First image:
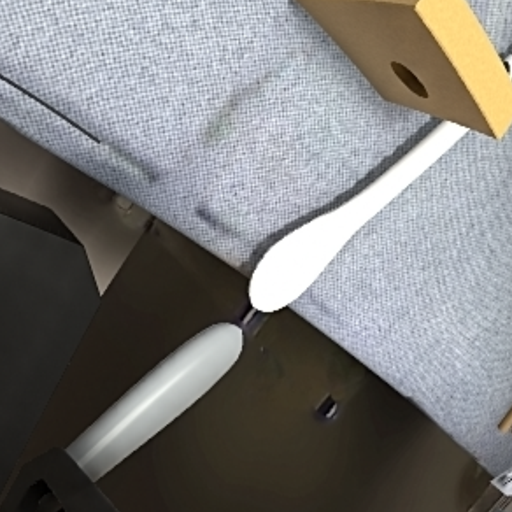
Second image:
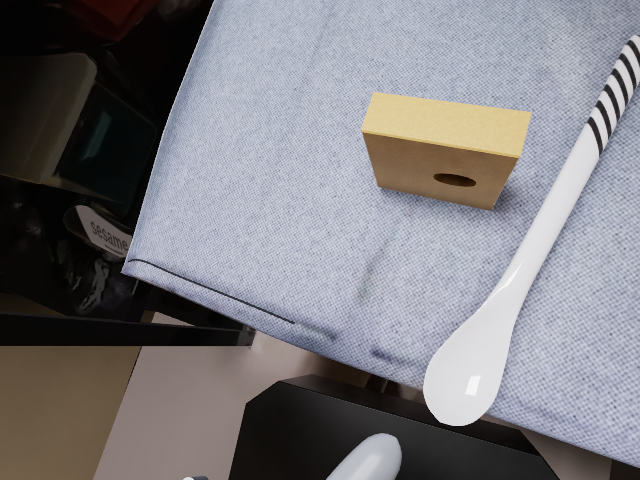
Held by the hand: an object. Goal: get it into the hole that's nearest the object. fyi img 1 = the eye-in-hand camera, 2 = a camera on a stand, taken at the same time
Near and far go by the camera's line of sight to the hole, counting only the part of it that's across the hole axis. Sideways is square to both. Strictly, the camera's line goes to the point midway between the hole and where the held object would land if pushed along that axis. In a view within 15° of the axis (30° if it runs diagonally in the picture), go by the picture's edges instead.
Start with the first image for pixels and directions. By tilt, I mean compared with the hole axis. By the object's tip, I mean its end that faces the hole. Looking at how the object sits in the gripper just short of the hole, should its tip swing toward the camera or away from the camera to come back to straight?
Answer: Its tip should swing 23° toward the camera.
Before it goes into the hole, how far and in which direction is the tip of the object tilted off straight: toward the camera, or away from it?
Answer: 23° away from the camera
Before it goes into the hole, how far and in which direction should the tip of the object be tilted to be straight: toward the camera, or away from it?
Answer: 23° toward the camera
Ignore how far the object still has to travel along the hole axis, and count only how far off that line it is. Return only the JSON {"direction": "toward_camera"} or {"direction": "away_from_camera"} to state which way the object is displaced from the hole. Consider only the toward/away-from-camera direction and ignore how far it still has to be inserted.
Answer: {"direction": "away_from_camera"}
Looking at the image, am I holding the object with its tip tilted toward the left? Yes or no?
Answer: No
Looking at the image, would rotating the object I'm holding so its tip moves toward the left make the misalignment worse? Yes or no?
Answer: No
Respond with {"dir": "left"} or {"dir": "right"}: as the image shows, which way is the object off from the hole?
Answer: {"dir": "right"}
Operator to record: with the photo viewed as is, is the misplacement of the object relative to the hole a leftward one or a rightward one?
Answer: Rightward
